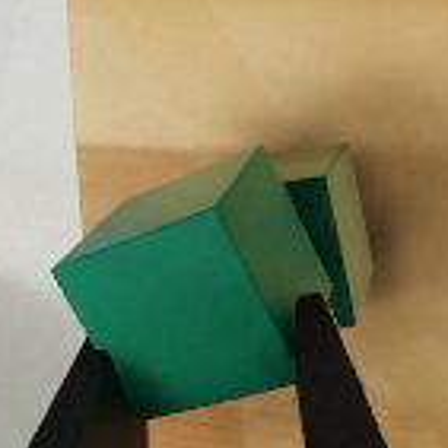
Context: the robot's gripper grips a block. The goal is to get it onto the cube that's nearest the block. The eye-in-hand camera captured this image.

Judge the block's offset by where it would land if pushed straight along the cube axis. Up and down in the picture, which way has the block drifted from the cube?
Up

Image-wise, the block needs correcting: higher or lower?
Lower

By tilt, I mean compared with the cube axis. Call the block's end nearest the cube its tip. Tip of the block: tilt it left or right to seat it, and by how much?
Right by 2°

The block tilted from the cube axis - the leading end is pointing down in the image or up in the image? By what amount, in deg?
up, 5°

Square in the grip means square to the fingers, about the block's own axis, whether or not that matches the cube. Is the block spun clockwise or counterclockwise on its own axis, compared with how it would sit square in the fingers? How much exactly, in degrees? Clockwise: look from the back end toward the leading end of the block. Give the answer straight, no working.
counterclockwise, 11°

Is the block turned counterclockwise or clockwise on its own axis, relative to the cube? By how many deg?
counterclockwise, 12°

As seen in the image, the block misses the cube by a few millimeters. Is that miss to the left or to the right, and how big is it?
To the left, 5.9 mm

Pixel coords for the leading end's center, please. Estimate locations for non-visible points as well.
(226, 243)

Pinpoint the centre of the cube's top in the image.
(263, 264)

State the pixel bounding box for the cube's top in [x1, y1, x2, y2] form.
[172, 175, 356, 342]

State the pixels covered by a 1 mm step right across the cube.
5.3

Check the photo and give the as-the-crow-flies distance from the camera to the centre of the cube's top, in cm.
13.6 cm

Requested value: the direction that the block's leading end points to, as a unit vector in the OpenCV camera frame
[0.28, -0.27, 0.92]

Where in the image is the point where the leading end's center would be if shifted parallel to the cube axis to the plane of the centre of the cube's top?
(233, 236)

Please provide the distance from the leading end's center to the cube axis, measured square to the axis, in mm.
7.7 mm

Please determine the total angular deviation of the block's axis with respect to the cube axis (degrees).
6°
